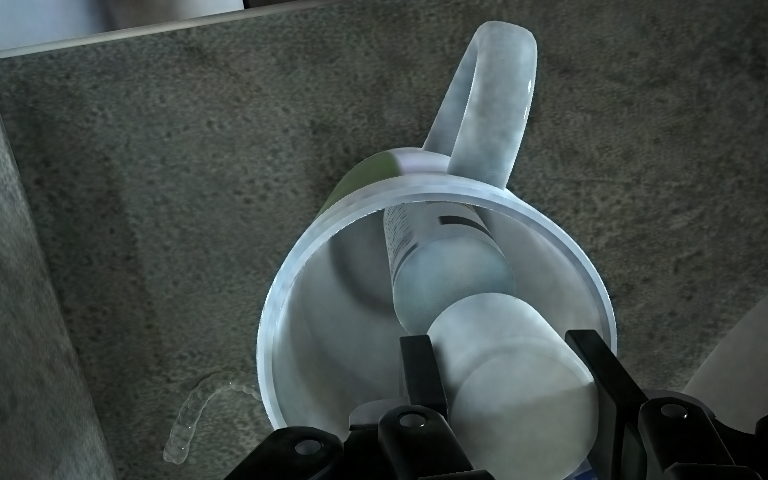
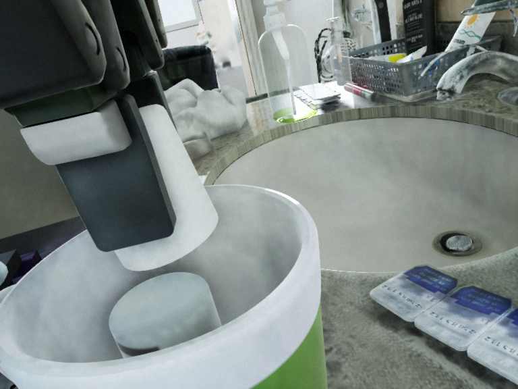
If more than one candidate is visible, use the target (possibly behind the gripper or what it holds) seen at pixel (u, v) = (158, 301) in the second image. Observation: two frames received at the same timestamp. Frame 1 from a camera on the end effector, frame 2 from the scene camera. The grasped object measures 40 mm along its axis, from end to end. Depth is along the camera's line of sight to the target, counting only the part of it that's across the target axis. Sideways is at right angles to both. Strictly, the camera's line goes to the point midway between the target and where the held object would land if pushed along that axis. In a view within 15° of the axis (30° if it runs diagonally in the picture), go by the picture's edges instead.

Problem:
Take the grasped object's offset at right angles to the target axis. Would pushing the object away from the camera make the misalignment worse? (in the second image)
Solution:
Yes

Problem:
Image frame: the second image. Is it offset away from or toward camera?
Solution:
Away

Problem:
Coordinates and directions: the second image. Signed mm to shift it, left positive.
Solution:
10.9 mm

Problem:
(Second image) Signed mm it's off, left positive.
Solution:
-10.9 mm

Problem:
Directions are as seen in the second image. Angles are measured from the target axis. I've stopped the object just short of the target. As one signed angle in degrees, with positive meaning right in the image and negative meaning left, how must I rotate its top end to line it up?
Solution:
8°
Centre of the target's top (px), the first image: [454, 295]
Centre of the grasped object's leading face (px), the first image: [487, 357]
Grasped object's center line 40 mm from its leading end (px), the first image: [520, 420]
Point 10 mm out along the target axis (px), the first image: [459, 309]
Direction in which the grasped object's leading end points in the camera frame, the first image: [-0.02, -0.15, 0.99]
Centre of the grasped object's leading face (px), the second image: [170, 237]
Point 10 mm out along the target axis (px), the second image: [148, 277]
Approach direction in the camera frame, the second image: [0.22, 0.89, 0.40]
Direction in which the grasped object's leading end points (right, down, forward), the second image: [0.36, 0.85, 0.40]
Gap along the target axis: 19.4 mm
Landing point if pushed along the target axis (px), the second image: [187, 284]
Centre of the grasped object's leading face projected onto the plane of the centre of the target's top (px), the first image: [475, 326]
